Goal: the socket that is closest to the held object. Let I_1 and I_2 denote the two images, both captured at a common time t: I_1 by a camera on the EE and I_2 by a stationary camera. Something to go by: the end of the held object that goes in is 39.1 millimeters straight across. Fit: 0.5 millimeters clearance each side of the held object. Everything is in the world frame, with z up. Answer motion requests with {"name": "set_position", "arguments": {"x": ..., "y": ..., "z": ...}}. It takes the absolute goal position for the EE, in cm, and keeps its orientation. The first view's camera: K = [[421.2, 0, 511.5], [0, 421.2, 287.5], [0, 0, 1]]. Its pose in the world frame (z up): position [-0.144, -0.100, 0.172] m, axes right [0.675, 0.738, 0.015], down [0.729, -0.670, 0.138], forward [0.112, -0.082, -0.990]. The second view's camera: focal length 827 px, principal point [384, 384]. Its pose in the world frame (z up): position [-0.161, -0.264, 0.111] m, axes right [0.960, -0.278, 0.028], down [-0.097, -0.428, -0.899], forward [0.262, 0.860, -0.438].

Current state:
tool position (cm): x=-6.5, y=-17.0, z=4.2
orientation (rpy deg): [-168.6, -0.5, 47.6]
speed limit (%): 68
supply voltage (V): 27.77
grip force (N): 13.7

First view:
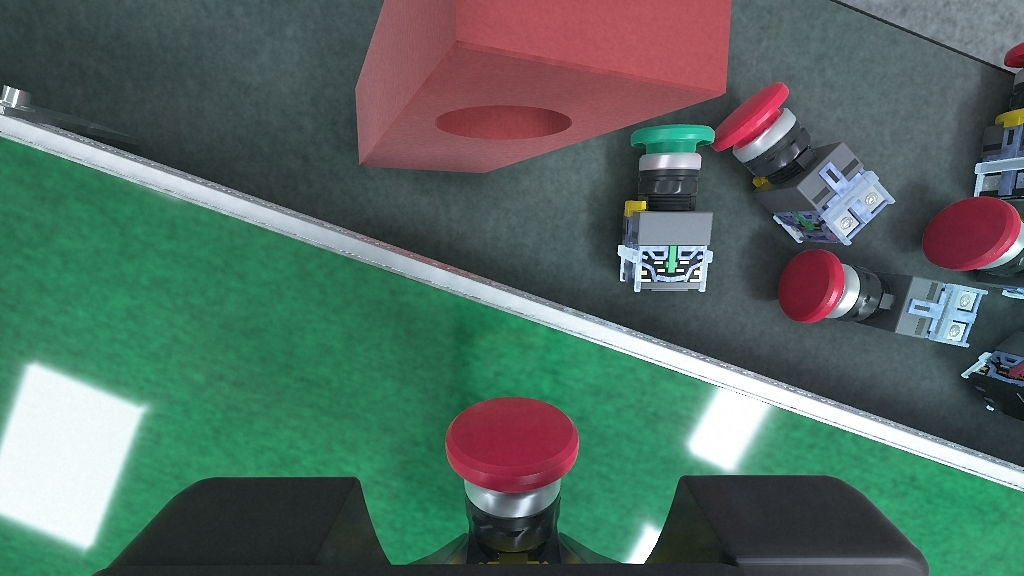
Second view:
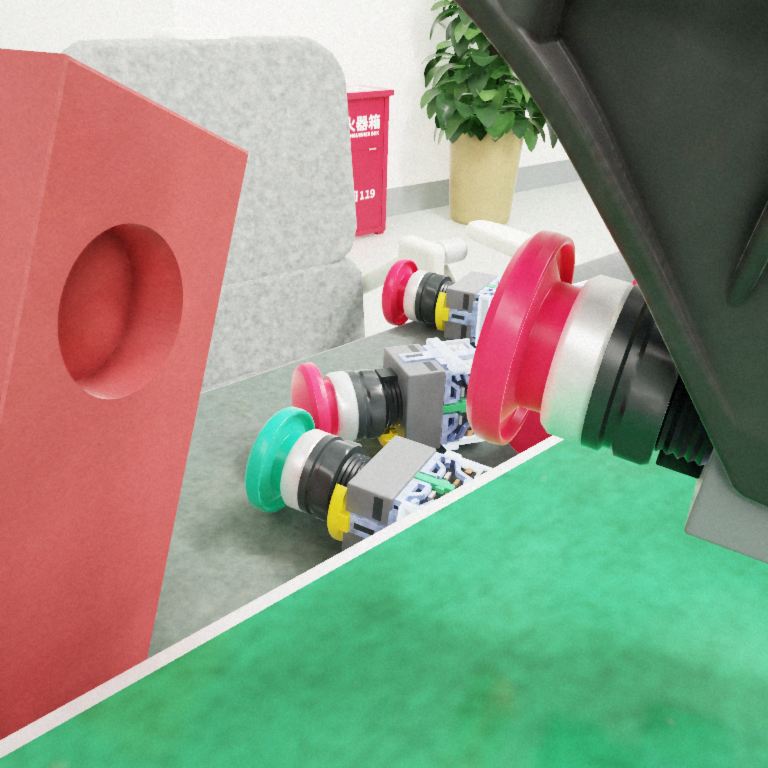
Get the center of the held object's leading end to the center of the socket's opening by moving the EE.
{"name": "set_position", "arguments": {"x": -13.0, "y": -11.3, "z": 2.9}}
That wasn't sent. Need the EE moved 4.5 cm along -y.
{"name": "set_position", "arguments": {"x": -6.5, "y": -21.5, "z": 4.2}}
